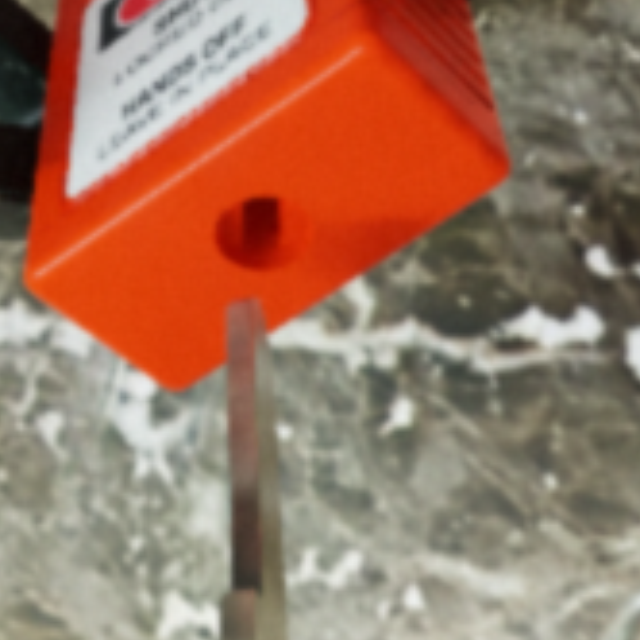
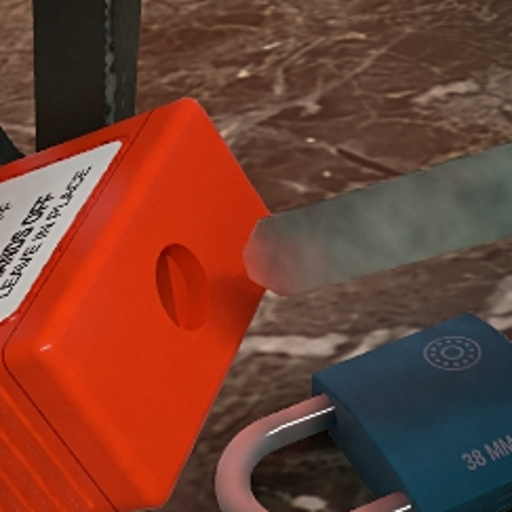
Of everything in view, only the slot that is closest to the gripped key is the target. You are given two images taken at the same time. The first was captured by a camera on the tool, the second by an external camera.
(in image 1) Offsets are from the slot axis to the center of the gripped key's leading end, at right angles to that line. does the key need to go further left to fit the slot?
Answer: no
